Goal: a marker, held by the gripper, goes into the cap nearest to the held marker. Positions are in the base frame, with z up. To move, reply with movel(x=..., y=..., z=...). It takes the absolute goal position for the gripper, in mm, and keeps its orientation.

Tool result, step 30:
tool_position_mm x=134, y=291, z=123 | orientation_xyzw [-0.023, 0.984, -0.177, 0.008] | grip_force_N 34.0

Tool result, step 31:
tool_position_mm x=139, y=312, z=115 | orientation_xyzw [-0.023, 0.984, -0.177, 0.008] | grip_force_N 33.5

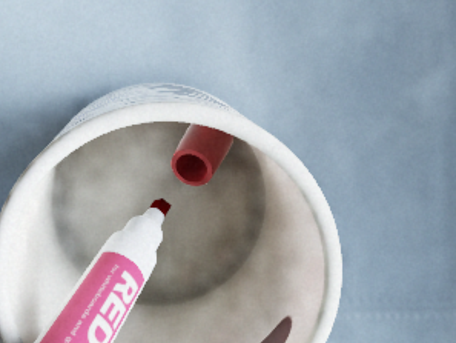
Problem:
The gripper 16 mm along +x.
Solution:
movel(x=155, y=312, z=115)
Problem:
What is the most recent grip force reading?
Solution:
33.5 N
